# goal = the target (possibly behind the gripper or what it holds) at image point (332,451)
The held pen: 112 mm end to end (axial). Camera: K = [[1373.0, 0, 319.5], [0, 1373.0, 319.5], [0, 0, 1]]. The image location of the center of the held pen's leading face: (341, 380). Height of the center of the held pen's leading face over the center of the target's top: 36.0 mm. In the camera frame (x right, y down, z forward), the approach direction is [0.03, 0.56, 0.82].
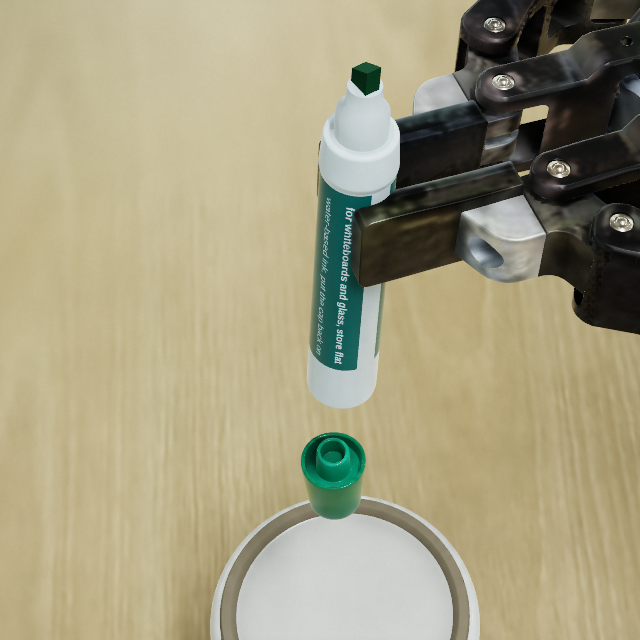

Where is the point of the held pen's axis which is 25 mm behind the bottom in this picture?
(346, 324)

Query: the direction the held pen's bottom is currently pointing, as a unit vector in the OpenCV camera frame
[-0.03, 0.59, 0.81]

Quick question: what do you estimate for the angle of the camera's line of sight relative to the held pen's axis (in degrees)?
34

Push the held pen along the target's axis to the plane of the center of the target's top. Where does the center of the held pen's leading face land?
(343, 447)

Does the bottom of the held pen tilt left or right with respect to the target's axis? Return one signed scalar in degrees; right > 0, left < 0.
-4

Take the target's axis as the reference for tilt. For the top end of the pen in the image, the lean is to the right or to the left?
right

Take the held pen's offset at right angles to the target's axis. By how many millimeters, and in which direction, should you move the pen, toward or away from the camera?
1.1 mm toward the camera

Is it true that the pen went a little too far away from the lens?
Yes

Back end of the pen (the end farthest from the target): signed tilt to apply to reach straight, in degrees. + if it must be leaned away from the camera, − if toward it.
-2°

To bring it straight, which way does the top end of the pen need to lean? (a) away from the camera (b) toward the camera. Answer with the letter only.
b
